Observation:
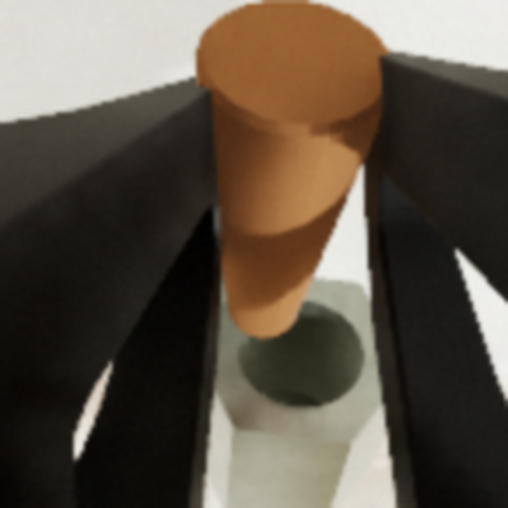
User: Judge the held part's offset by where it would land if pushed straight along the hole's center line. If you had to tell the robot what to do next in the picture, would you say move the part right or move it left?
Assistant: I'd say move it right.
